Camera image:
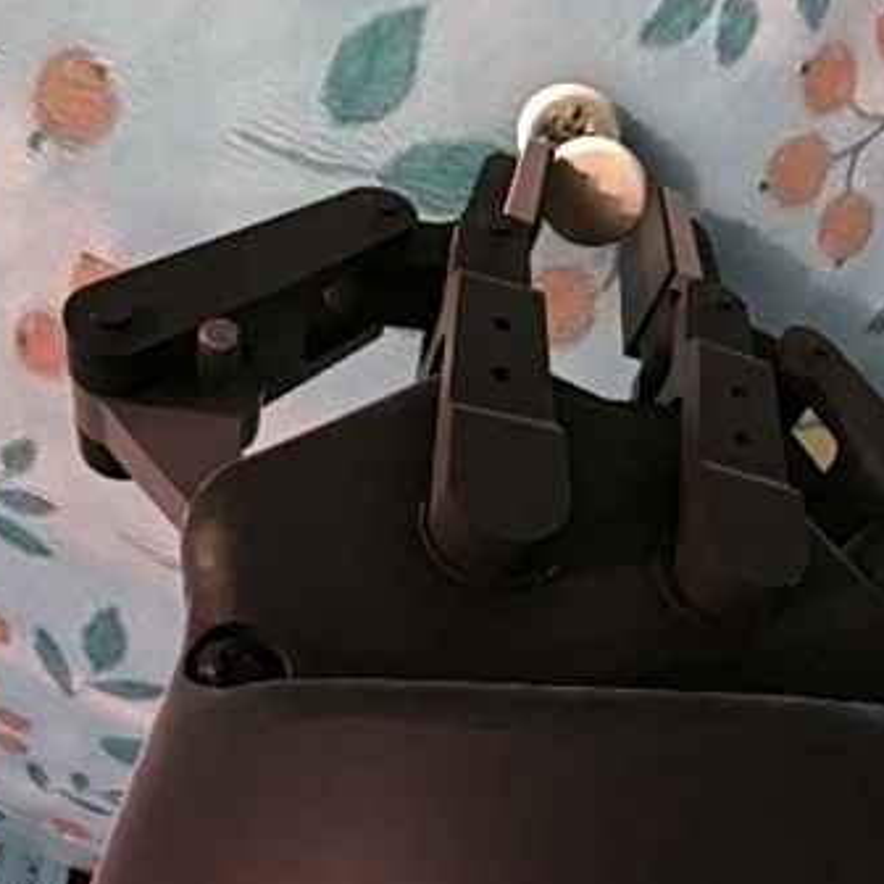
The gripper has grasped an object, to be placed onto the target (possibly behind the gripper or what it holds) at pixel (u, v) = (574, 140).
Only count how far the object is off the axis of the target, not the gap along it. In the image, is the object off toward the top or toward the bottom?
Bottom
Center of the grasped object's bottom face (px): (591, 185)
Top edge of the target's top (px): (574, 89)
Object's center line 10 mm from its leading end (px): (593, 198)
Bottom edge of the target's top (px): (574, 189)
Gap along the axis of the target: 4.0 mm
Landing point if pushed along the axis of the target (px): (586, 181)
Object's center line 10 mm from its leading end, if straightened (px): (602, 198)
